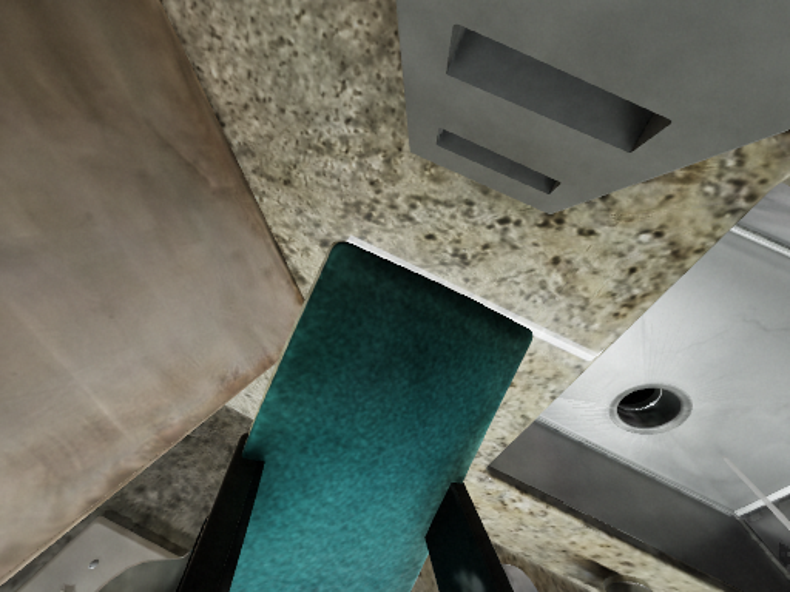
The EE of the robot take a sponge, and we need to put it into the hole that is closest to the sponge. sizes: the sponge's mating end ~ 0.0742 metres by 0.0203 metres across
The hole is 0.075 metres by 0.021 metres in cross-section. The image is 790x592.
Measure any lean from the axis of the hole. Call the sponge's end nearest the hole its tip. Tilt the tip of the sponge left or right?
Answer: Right

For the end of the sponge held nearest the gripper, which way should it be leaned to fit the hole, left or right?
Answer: left

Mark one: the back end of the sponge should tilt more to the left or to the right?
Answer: left

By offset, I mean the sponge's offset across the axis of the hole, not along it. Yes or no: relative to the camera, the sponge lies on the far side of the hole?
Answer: No

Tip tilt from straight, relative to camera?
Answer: 5.6° away from the camera.
